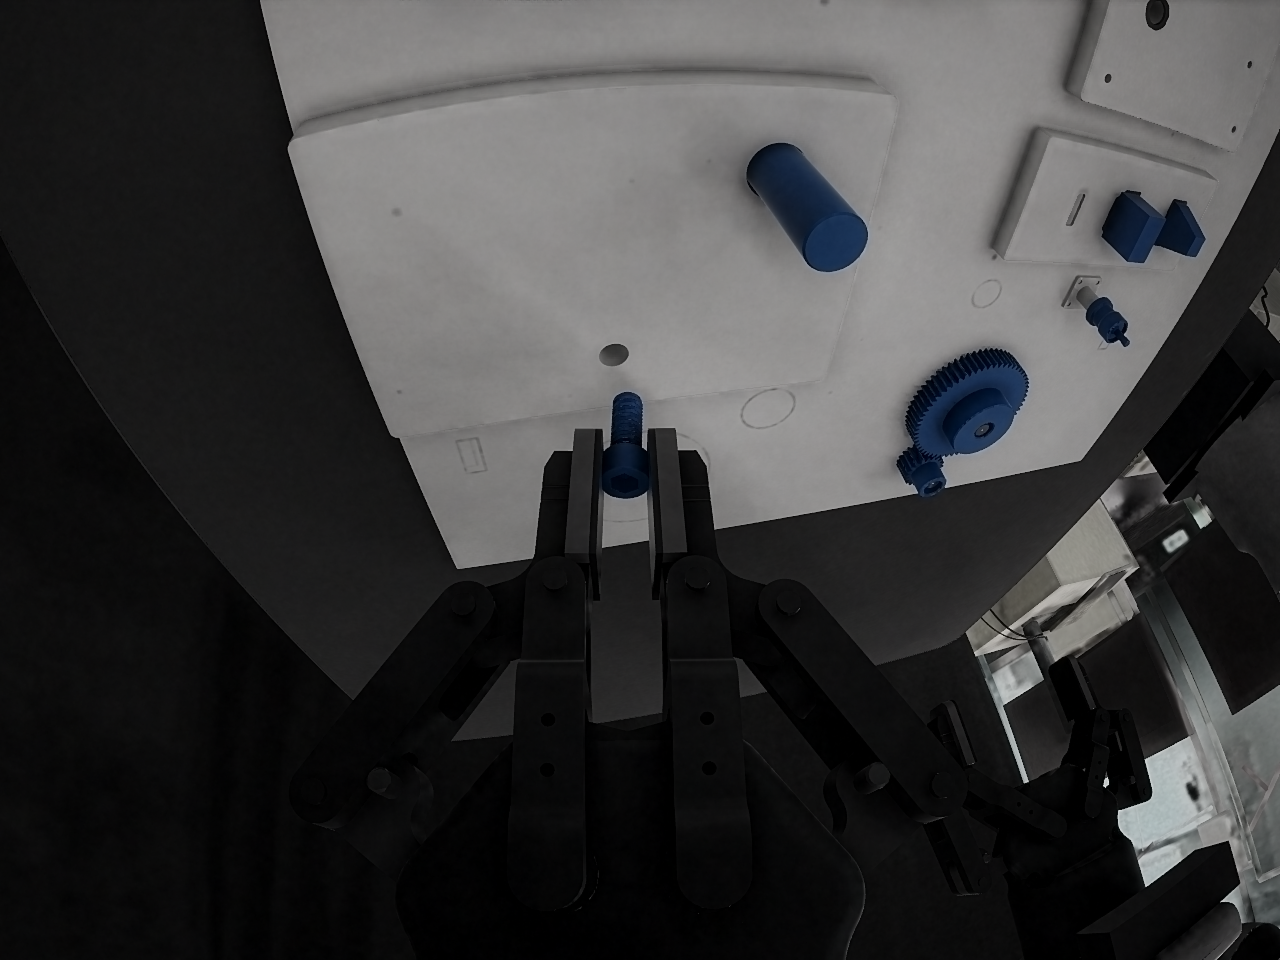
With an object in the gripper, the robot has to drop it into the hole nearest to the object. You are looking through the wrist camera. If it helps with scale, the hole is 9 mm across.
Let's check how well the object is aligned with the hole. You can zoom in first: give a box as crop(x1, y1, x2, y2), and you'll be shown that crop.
crop(460, 250, 730, 520)
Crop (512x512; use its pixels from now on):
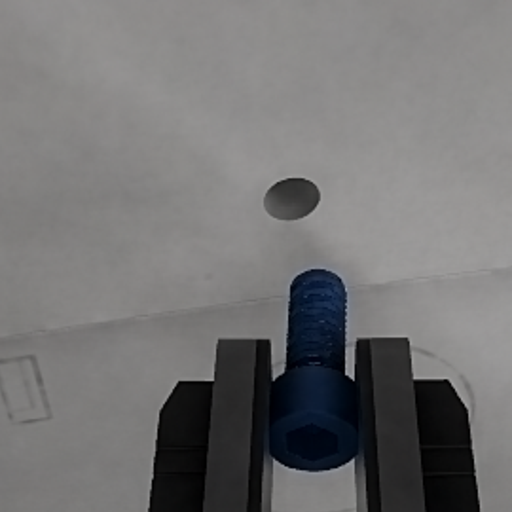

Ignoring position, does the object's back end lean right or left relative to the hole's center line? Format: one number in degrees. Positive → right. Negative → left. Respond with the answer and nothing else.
-11

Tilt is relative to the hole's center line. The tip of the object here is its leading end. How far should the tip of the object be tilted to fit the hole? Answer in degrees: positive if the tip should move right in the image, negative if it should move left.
-11°

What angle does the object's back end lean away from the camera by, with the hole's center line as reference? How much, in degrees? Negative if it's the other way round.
-4

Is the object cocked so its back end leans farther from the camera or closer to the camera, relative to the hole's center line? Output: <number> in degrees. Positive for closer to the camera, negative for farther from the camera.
4

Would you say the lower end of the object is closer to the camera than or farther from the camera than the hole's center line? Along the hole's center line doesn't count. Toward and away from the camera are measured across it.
closer

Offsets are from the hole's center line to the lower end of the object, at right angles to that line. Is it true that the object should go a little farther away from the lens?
Yes

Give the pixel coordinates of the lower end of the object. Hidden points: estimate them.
(318, 289)

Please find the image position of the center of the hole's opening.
(291, 200)

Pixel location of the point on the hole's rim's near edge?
(286, 179)

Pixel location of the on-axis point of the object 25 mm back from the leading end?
(313, 424)

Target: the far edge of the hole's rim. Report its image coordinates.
(296, 219)

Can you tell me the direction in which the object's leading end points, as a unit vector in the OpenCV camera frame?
[0.01, -0.78, 0.62]

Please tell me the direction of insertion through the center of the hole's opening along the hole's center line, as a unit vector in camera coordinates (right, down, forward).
[-0.19, -0.79, 0.59]

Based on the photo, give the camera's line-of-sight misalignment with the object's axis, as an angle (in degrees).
45°

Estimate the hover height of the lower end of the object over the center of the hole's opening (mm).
24.4 mm

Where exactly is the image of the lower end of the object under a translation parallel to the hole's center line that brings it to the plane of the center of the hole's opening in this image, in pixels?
(290, 180)
